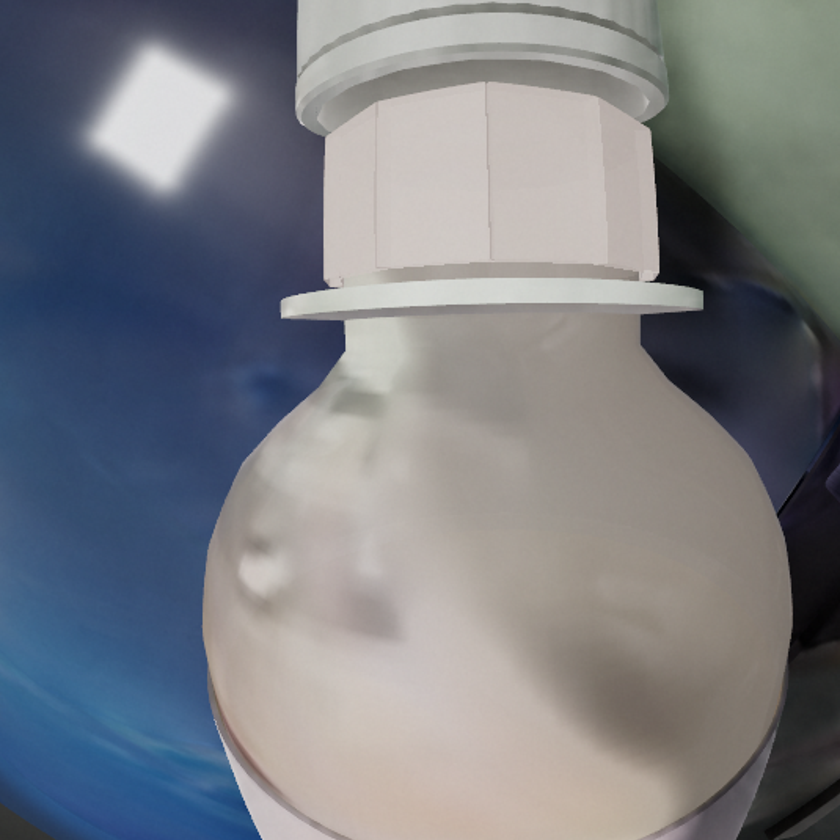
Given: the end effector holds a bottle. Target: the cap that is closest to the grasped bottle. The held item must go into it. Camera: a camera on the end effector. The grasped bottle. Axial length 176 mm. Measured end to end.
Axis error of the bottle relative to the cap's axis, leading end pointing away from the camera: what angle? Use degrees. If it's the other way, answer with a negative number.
10

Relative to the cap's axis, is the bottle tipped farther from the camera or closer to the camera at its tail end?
Closer

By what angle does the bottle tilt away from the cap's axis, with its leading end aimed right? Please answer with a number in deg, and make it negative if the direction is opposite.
1

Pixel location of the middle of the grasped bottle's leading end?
(488, 154)

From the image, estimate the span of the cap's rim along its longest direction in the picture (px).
328 px

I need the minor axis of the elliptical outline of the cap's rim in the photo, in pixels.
84 px

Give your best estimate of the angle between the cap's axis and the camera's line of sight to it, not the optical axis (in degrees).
76 degrees

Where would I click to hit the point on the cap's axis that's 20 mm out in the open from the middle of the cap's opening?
(492, 294)

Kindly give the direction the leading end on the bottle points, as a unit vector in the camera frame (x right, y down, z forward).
[-0.02, -0.99, -0.14]

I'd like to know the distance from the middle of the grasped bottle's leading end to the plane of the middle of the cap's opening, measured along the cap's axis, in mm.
5.0 mm

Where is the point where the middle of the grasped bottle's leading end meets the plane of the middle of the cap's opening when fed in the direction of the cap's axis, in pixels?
(486, 108)

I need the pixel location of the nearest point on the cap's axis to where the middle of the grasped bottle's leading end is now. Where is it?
(486, 157)
